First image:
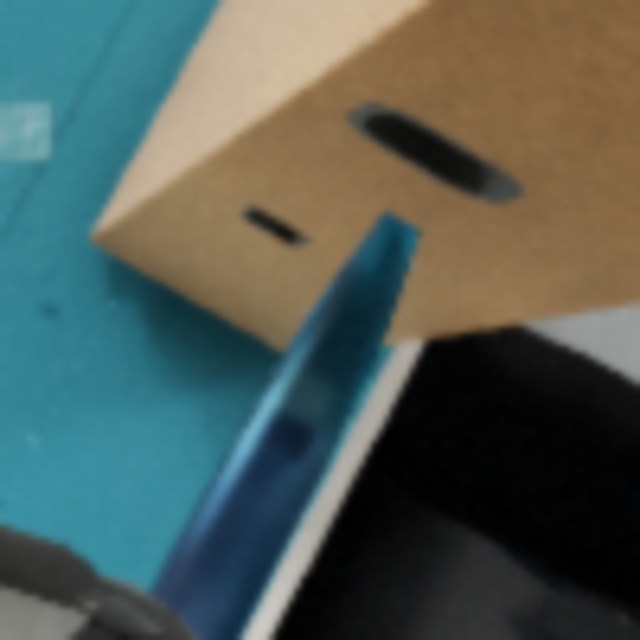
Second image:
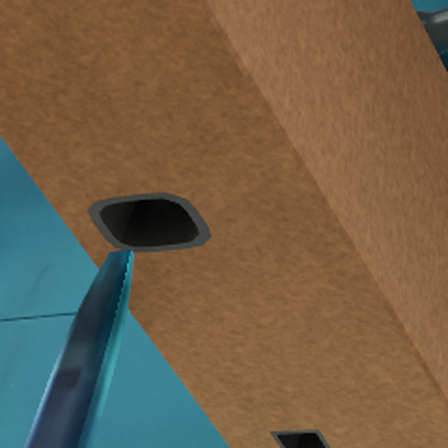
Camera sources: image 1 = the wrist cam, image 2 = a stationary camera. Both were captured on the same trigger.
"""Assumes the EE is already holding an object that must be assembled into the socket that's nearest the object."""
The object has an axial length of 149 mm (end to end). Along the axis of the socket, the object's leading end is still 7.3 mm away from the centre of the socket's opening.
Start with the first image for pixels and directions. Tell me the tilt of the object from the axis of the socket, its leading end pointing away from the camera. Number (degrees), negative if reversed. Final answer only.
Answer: -1
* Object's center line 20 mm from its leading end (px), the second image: (78, 385)
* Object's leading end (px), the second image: (121, 253)
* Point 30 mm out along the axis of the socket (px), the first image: (269, 463)
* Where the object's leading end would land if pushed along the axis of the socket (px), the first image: (442, 146)
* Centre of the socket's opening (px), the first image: (433, 154)
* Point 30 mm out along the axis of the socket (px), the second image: (82, 415)
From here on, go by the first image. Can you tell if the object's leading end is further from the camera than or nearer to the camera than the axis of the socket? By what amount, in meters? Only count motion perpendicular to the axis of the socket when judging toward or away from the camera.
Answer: Nearer, 0.0028 m
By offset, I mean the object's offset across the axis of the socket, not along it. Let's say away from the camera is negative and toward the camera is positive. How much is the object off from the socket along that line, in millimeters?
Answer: +2.8 mm
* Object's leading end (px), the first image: (402, 221)
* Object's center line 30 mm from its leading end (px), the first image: (233, 540)
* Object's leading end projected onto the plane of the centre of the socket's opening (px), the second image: (137, 209)
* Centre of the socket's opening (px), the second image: (149, 223)
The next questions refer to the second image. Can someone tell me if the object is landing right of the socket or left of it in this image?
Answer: It's landing left of it.
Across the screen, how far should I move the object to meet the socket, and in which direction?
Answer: 2.0 mm to the right
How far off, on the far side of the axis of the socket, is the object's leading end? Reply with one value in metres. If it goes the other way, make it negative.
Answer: -0.0020
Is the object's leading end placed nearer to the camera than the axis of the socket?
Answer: Yes
